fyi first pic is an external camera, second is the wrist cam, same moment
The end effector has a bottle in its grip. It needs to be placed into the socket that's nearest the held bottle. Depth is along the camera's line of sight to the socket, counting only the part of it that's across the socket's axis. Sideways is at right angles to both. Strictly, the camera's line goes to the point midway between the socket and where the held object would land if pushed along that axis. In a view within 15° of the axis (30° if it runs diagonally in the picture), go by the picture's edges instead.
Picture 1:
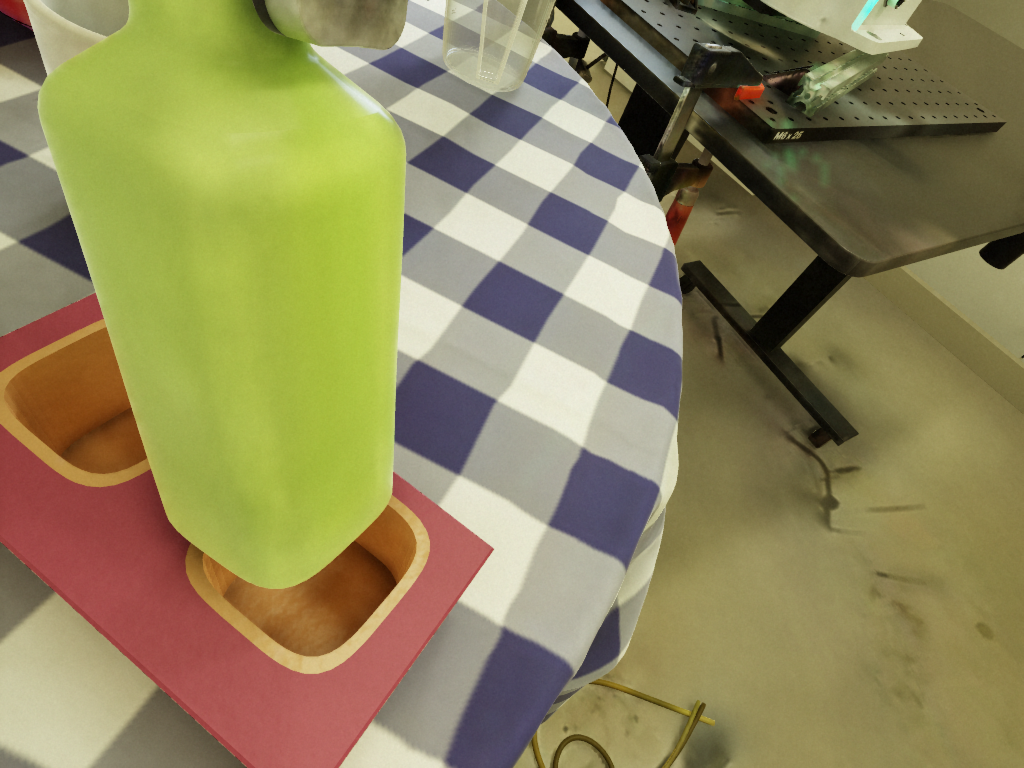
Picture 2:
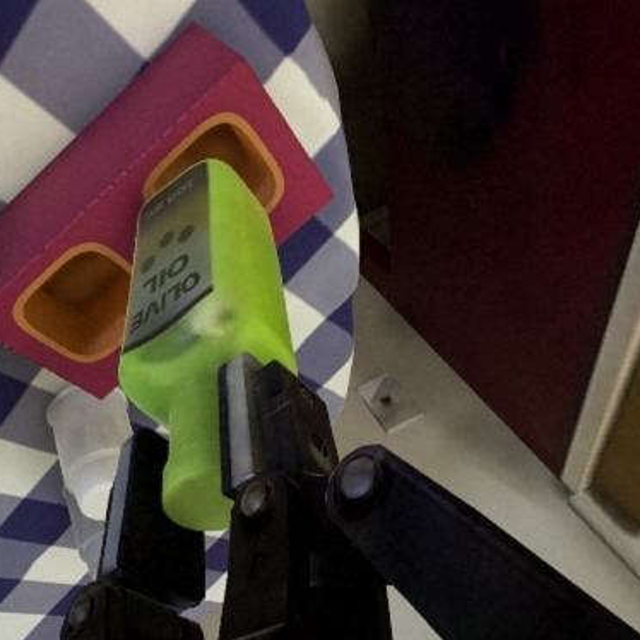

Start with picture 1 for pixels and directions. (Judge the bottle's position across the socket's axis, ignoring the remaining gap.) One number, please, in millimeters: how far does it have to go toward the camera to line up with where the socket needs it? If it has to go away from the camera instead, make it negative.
+8 mm
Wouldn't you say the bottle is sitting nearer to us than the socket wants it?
No
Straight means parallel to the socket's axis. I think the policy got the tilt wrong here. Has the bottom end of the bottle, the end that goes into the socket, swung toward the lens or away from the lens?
toward
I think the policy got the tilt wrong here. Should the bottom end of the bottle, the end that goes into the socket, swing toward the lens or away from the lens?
away
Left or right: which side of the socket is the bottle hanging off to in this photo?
left
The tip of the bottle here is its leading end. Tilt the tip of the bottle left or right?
Left
